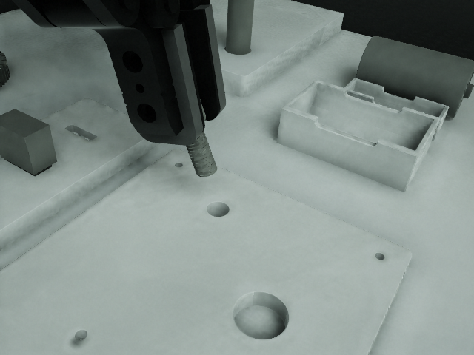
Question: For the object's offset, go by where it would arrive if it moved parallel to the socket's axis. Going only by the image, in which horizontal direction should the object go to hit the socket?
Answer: Rightward

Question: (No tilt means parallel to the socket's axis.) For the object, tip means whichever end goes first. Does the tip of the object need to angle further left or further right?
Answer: Further left

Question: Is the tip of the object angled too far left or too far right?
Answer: Too far right

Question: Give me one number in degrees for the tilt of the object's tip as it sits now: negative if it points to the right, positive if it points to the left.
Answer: -19°

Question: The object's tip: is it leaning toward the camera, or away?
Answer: toward

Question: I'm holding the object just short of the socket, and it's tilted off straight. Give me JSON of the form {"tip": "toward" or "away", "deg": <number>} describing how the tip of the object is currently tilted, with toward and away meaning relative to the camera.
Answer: {"tip": "toward", "deg": 8}

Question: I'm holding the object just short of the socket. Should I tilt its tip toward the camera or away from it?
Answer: Away from the camera.

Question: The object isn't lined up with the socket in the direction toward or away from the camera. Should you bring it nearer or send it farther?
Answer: Nearer

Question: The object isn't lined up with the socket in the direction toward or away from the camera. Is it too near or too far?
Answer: Too far
